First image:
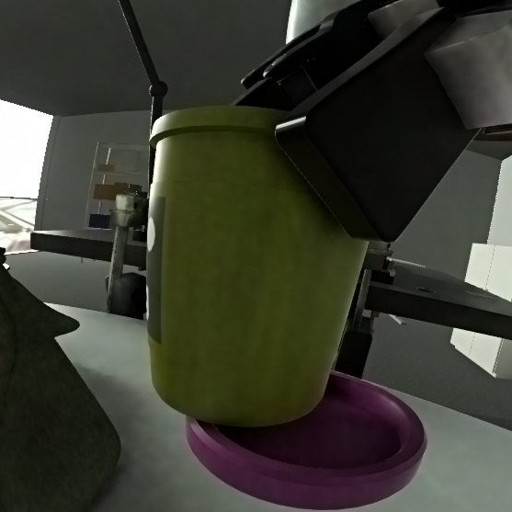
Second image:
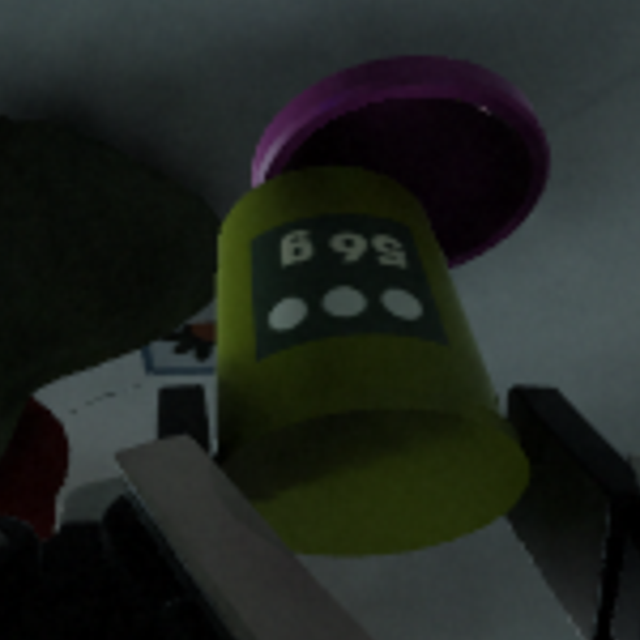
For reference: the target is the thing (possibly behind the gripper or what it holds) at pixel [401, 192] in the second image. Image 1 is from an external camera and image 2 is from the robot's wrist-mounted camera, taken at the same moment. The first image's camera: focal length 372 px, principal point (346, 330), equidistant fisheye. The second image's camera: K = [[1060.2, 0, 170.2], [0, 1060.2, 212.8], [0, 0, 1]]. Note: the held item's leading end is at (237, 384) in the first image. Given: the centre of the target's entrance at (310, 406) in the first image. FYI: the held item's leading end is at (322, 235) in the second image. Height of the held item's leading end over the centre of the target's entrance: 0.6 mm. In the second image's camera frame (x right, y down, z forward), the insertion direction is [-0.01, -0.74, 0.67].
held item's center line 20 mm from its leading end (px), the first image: (246, 292)
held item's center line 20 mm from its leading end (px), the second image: (333, 327)
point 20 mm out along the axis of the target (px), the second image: (421, 283)
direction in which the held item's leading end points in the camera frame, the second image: [0.00, -0.75, 0.66]
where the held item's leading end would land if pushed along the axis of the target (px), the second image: (321, 232)
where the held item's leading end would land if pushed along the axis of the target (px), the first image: (237, 387)
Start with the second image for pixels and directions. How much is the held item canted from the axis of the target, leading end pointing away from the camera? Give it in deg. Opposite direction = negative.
-1
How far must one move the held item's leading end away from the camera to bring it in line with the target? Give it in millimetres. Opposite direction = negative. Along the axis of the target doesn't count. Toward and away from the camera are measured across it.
-7.0
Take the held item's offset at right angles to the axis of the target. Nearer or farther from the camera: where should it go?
nearer
